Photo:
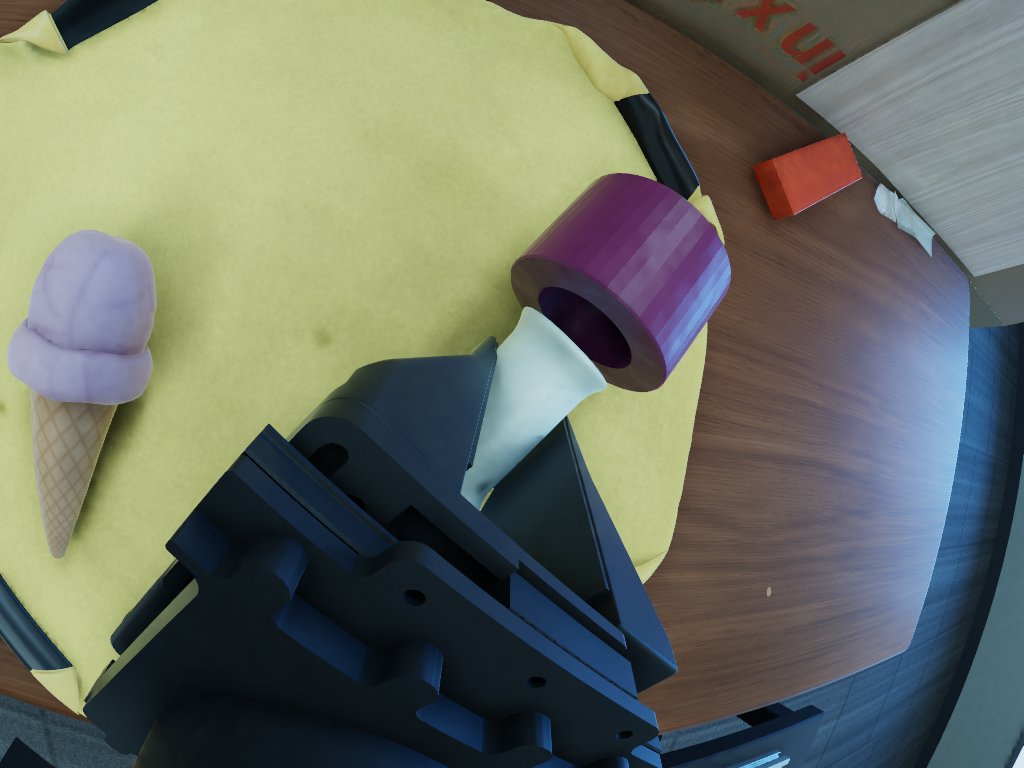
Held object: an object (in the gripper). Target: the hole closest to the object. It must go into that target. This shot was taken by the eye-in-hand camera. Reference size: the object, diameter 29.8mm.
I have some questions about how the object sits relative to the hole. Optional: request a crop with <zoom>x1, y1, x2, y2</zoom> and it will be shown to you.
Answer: <zoom>500, 240, 740, 480</zoom>
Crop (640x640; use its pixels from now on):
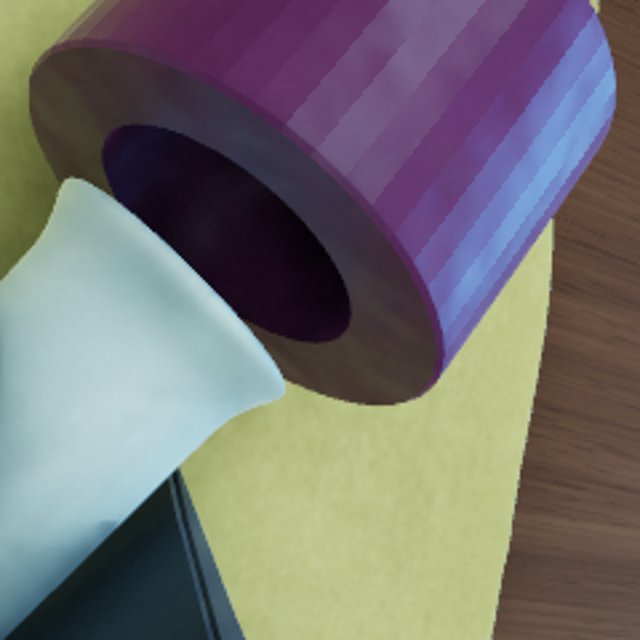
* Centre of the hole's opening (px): (223, 237)
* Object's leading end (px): (180, 281)
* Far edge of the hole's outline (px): (187, 280)
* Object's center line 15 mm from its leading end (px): (72, 390)
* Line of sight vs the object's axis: 83°
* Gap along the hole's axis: 6.4 mm
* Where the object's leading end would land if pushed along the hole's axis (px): (218, 235)
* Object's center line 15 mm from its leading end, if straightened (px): (85, 395)

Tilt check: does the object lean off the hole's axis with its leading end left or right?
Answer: Right

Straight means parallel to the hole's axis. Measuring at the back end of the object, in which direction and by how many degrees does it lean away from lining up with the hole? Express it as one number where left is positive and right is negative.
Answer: +5°

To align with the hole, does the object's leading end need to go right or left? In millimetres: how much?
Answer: 0.5 mm right

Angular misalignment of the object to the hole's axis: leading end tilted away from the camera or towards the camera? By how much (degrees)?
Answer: 14° towards
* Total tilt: 15°
